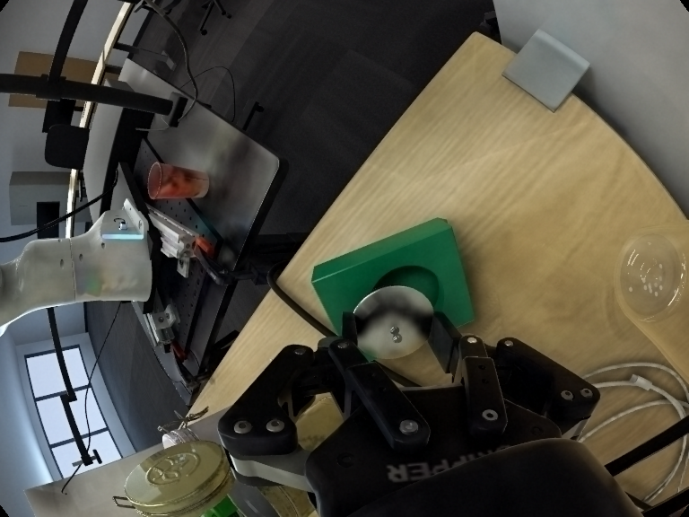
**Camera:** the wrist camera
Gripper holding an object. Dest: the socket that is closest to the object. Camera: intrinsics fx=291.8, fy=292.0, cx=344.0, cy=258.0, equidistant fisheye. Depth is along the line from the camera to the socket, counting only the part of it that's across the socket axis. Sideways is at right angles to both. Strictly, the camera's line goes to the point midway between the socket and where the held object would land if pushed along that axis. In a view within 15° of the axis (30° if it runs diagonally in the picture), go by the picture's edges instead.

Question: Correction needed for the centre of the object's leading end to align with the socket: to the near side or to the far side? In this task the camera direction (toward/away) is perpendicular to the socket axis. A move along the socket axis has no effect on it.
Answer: Far side
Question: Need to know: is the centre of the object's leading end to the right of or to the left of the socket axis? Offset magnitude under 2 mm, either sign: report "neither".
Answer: Left
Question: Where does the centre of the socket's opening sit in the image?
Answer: [407, 301]
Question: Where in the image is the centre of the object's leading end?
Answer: [391, 318]
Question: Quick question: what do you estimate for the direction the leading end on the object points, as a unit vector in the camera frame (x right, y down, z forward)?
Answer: [-0.02, -0.32, 0.95]
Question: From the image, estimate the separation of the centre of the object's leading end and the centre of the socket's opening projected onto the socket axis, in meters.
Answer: 0.025
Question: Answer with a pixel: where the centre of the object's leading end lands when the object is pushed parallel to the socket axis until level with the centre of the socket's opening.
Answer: [385, 300]
